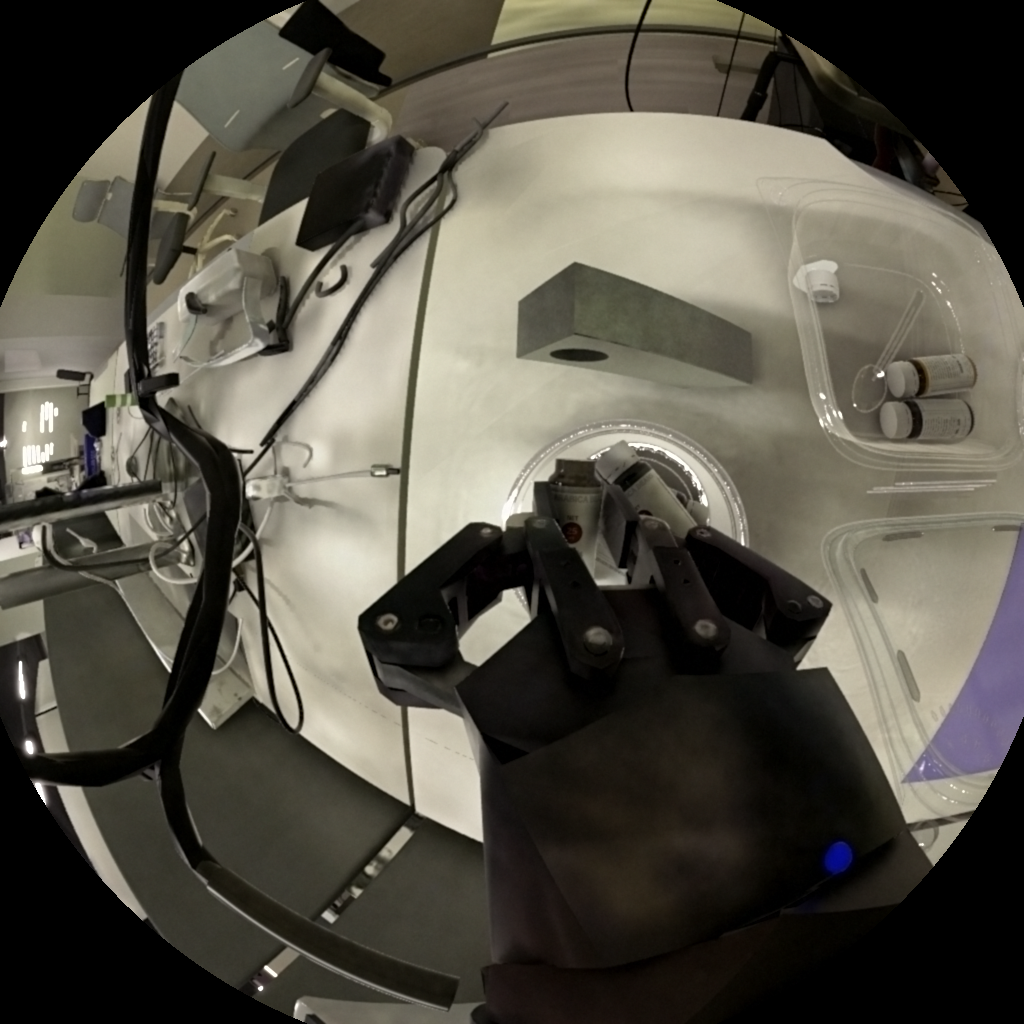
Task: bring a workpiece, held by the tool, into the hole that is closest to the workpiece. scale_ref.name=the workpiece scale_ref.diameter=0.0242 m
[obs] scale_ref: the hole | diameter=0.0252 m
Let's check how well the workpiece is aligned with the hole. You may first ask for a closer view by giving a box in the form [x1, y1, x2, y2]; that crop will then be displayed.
[470, 310, 760, 600]
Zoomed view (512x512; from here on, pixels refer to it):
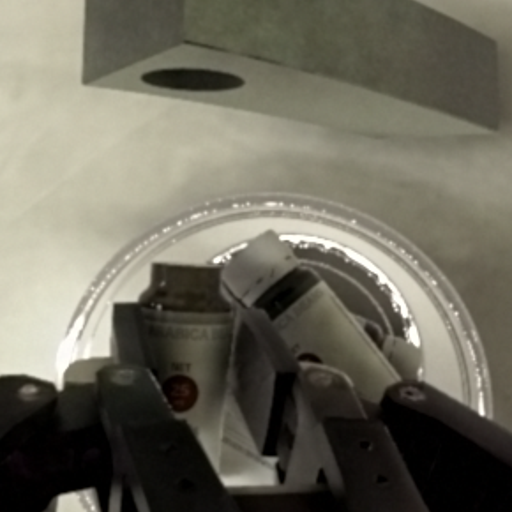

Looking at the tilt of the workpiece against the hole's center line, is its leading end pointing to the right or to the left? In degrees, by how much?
0°

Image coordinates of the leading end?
(187,263)

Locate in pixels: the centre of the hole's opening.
(192,80)

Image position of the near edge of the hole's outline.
(192,68)

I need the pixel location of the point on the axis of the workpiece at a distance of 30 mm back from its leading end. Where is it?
(179,381)

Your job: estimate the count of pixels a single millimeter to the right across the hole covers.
4.2

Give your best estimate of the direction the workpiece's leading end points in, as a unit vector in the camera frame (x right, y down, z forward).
[0.04, -0.98, -0.19]

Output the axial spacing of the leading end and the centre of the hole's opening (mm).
44.8 mm

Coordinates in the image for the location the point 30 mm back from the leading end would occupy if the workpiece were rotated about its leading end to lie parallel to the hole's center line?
(179,381)

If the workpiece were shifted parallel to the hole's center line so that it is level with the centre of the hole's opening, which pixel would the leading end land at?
(194,86)

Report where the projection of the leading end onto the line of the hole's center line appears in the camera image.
(185,265)
